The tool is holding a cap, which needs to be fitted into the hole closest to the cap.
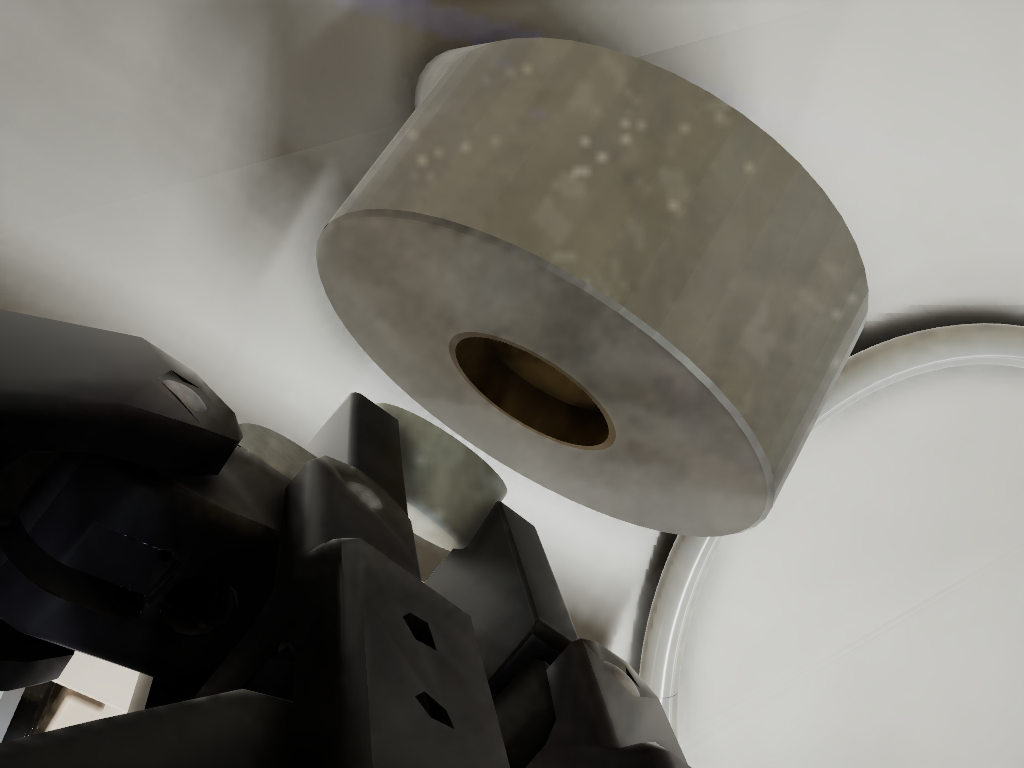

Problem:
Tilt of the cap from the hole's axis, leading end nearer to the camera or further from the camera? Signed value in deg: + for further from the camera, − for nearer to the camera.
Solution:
-3
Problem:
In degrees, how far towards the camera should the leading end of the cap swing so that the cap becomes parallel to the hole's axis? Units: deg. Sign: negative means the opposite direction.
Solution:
-3
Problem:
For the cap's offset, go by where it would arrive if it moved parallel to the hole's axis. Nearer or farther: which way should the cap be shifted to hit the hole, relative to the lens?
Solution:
Nearer
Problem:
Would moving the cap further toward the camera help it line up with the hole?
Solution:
Yes
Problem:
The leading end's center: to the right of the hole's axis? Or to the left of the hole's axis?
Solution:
left
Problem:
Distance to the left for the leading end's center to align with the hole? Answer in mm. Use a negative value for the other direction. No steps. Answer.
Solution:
-6.3
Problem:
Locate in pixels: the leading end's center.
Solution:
[440, 449]
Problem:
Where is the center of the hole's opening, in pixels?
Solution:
[530, 393]
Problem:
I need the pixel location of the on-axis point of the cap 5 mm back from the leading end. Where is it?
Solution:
[419, 479]
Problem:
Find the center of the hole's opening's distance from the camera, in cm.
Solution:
15.3 cm
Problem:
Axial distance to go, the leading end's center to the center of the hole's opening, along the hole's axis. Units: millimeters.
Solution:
13.4 mm
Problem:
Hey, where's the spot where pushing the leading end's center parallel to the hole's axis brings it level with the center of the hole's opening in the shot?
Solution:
[490, 373]
